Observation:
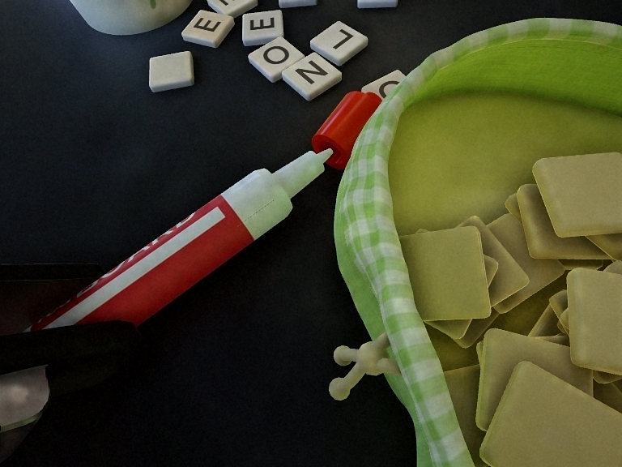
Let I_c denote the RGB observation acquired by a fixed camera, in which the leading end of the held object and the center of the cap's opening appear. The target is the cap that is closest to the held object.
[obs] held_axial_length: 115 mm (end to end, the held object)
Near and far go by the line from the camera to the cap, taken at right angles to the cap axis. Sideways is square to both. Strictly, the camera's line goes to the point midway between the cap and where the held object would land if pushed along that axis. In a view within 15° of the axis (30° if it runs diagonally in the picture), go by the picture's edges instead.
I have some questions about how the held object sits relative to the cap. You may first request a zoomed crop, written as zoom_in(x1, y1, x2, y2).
zoom_in(270, 110, 400, 240)
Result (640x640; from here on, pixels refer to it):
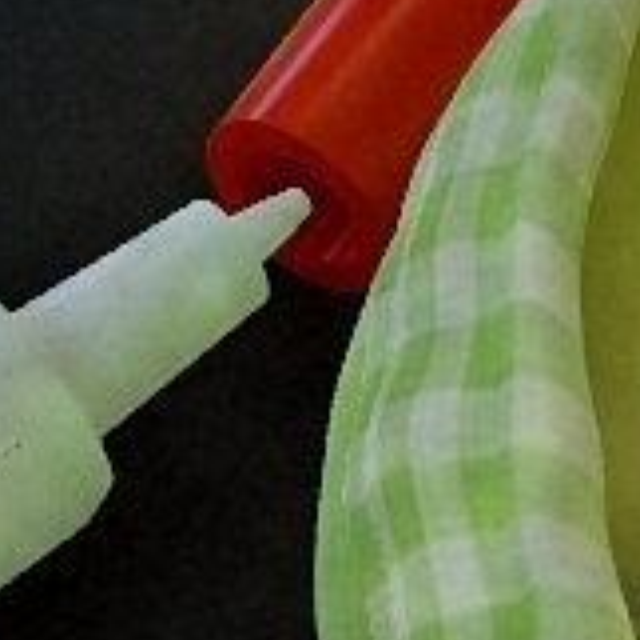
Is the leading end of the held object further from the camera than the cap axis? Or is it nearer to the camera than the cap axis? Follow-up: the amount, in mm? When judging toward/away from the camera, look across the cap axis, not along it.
nearer, 7.1 mm
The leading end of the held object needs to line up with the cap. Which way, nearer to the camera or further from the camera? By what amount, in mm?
further, 7.1 mm
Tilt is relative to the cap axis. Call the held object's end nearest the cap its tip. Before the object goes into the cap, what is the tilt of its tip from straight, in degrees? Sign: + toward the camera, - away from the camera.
+10°
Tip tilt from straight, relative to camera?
10° toward the camera.
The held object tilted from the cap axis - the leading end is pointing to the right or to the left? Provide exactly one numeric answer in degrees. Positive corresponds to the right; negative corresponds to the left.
13
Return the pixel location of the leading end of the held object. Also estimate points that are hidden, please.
(304, 198)
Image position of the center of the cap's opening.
(296, 209)
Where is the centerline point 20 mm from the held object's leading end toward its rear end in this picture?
(67, 368)
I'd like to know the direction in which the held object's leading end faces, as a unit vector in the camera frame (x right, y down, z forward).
[0.79, -0.59, 0.18]
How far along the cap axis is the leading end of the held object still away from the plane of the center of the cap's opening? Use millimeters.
3.0 mm
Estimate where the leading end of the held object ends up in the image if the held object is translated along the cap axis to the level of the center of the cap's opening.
(329, 169)
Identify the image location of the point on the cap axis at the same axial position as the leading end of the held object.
(271, 238)
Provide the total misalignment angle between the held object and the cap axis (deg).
16°
